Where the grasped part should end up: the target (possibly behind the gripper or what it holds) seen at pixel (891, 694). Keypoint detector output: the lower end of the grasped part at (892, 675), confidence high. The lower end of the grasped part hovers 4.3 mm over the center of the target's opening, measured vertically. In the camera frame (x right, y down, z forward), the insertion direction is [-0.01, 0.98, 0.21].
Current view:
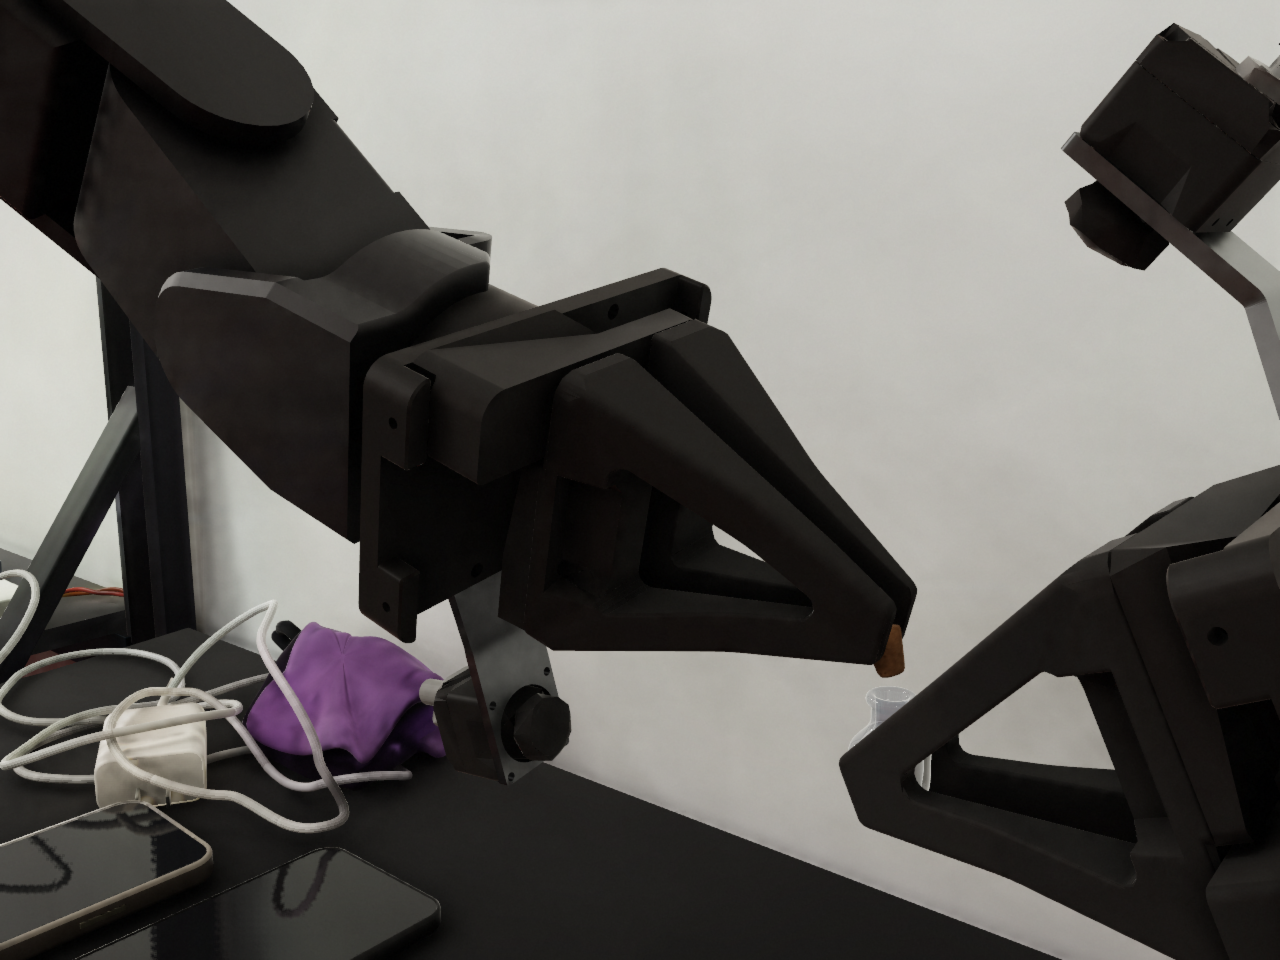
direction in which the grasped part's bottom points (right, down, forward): [0.25, 0.97, -0.04]
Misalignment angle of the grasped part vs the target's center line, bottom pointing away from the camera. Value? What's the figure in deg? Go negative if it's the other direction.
-10
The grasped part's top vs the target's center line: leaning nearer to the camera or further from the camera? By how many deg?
further, 10°
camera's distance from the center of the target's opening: 25.3 cm
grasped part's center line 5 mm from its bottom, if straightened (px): (893, 651)
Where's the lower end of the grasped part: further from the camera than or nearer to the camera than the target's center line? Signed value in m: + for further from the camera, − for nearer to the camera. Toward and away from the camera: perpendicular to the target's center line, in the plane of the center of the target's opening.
-0.0006
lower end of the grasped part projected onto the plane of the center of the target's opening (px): (891, 695)
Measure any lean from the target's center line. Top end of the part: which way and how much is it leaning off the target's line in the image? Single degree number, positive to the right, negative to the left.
-18°
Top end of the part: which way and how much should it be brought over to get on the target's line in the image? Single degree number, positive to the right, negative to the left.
18°
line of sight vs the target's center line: 69°
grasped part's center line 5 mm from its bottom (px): (886, 651)
